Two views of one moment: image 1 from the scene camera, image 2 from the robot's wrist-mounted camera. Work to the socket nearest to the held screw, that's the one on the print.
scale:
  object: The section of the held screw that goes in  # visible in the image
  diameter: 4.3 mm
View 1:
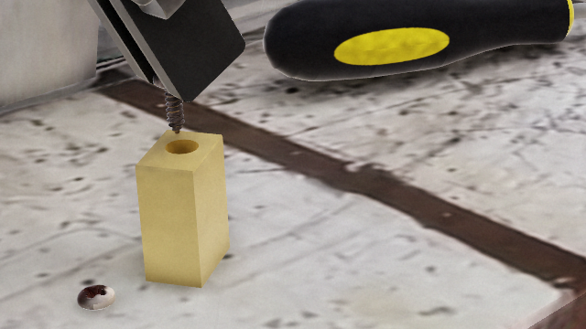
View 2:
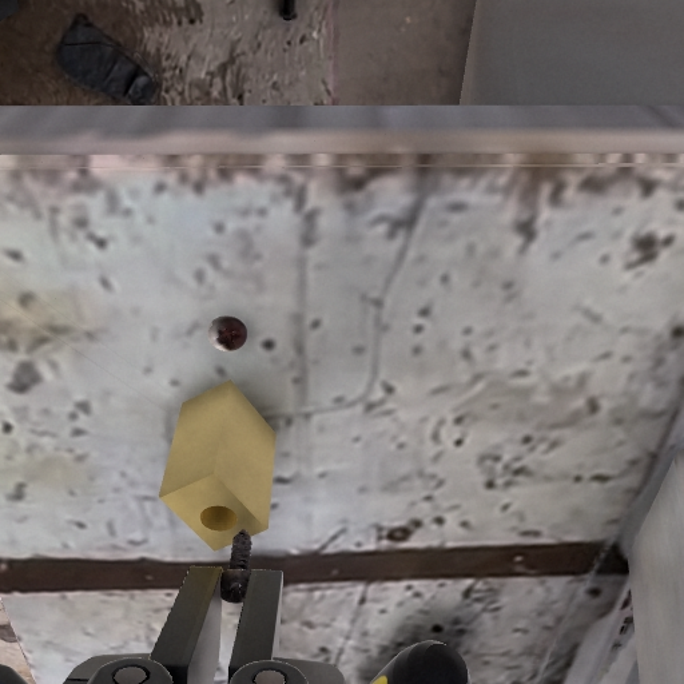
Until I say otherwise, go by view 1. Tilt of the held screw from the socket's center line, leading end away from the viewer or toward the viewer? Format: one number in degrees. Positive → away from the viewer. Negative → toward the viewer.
1
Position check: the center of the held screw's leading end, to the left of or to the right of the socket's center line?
Left
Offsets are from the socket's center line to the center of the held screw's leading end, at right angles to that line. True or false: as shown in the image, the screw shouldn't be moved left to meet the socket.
True
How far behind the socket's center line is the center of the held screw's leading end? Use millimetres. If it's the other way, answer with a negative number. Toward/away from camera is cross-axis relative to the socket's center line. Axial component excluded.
6.0
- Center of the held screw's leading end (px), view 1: (177, 132)
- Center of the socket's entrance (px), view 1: (181, 146)
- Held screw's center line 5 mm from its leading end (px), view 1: (175, 114)
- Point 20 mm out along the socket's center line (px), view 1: (175, 71)
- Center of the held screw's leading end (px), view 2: (243, 530)
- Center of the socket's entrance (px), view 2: (218, 518)
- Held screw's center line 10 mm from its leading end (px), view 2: (238, 567)
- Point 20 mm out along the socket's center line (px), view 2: (206, 595)
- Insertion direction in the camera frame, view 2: [-0.02, -0.57, 0.82]
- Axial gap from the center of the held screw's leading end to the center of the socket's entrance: 1.0 mm
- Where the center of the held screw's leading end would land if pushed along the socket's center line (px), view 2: (243, 527)
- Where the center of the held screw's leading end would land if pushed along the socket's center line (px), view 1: (177, 136)
